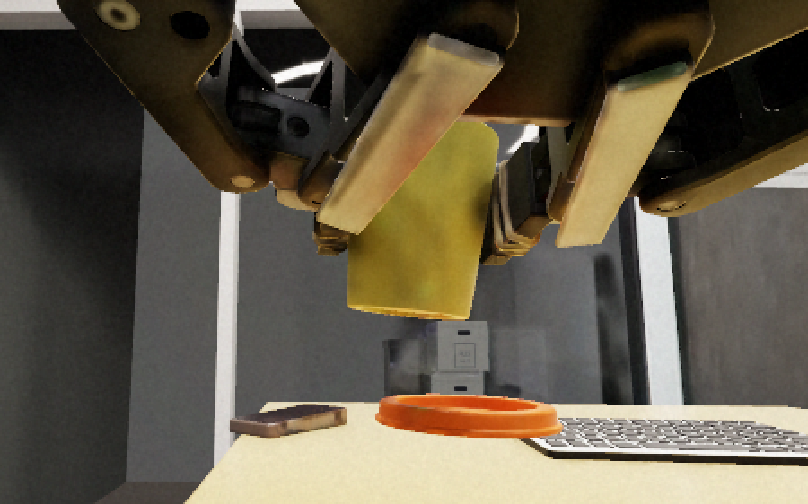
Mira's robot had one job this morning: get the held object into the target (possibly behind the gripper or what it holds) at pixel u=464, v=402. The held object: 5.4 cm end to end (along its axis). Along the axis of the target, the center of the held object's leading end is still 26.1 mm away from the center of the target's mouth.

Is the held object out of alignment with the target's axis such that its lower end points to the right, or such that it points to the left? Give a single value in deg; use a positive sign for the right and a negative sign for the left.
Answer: -6
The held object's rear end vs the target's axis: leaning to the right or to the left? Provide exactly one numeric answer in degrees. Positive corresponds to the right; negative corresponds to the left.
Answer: +6
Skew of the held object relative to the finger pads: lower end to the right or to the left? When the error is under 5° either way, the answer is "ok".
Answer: ok
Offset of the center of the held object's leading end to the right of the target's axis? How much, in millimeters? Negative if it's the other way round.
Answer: -16
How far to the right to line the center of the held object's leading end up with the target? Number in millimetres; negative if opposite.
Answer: +16
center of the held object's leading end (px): (406, 313)
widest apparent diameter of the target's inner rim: 140 px
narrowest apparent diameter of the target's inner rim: 14 px
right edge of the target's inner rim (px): (536, 404)
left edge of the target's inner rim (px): (396, 400)
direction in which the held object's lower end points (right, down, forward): [-0.11, 0.99, -0.11]
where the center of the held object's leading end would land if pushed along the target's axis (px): (407, 402)
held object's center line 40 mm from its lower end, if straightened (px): (404, 184)
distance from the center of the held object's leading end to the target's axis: 17 mm
